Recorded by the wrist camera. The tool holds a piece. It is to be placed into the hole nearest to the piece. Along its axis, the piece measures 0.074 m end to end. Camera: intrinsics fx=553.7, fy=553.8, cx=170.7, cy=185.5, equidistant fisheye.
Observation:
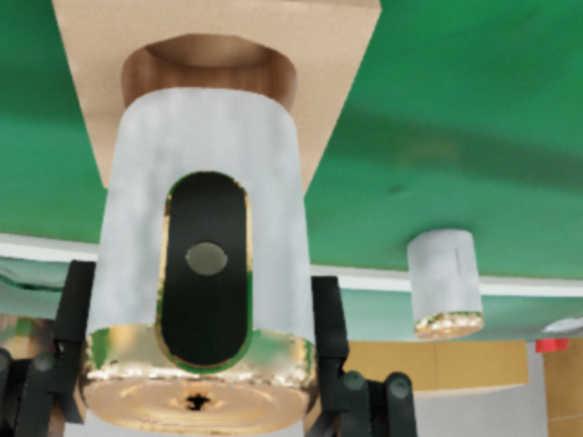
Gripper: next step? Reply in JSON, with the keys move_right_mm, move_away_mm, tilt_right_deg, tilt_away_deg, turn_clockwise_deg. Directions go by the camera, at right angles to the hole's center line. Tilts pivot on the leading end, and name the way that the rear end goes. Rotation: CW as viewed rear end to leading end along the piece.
{"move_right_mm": 0.1, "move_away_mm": -0.2, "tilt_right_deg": 0, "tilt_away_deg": 11, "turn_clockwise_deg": 0}
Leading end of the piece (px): (206, 149)
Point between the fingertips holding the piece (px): (201, 304)
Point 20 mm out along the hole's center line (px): (206, 154)
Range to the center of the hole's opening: 16.6 cm
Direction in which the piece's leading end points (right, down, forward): [0.06, -0.79, 0.61]
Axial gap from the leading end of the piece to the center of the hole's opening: 18.0 mm
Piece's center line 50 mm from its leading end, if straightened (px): (200, 324)
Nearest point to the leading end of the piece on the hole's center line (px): (207, 148)
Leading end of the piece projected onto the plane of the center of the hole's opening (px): (208, 97)
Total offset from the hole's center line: 0.3 mm
